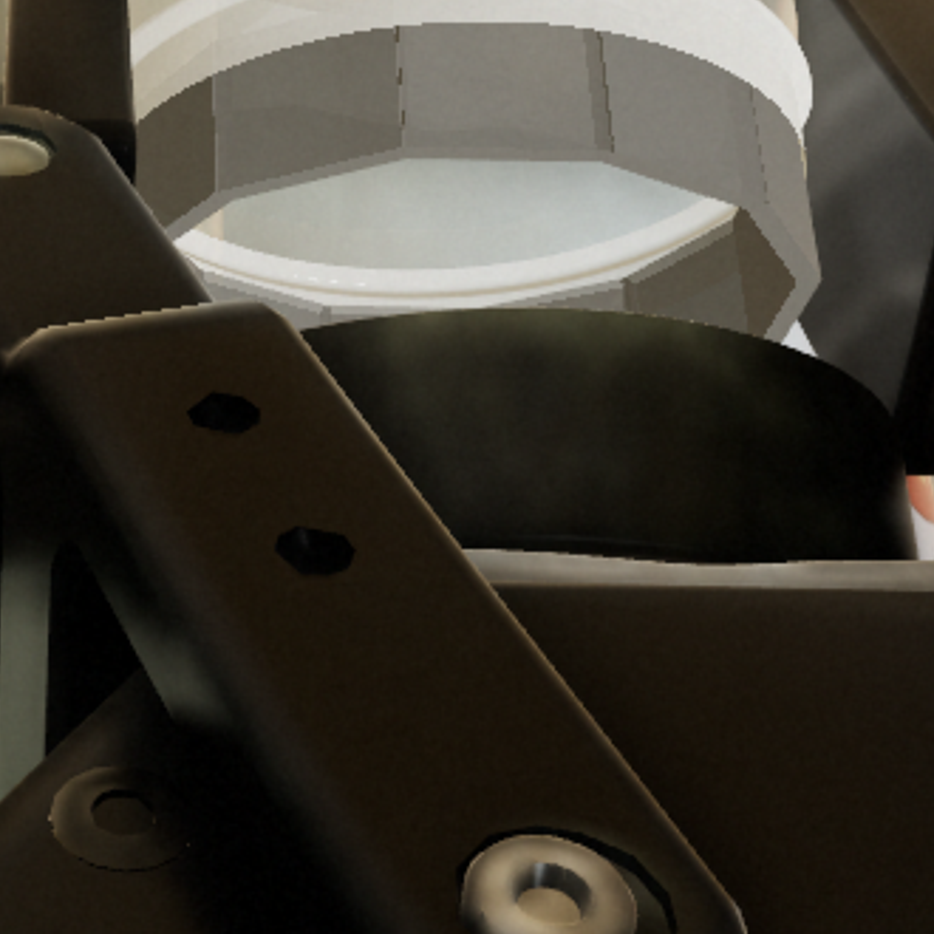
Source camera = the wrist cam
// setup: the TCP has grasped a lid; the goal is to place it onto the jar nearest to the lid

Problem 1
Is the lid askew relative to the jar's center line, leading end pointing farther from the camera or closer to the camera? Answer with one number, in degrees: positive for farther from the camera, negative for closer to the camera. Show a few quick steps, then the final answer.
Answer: If it were straight, the lid would be seen about 69° from end-on
It's seen about 69° from end-on
Its back end leans 69 - 69 = 0°
=> 0

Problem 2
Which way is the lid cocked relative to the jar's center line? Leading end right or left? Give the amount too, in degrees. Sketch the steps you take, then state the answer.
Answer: Leading end at [470, 478]
10 mm back along its center line: [482, 638]
If it were straight, that would be at [484, 638]
The difference has a component of 1.6 px left
At about 17.1 px/mm, that's 1.6 / 17.1 = 0.1 mm
Its back end leans asin(0.1 / 10) = 1° that way, so its leading end points right
=> 1° right

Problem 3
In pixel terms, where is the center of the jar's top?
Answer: [451, 317]

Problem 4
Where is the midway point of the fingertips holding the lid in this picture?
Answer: [419, 14]

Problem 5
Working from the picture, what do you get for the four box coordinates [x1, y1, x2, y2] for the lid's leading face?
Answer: [60, 304, 899, 608]

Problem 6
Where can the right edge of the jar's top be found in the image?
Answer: [814, 291]

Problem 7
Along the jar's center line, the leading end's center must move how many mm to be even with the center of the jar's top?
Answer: 10.0 mm

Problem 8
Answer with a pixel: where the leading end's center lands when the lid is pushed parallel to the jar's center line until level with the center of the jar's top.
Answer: [456, 328]

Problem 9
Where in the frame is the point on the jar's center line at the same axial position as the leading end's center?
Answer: [464, 467]

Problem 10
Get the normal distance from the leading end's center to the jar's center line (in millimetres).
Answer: 1.9
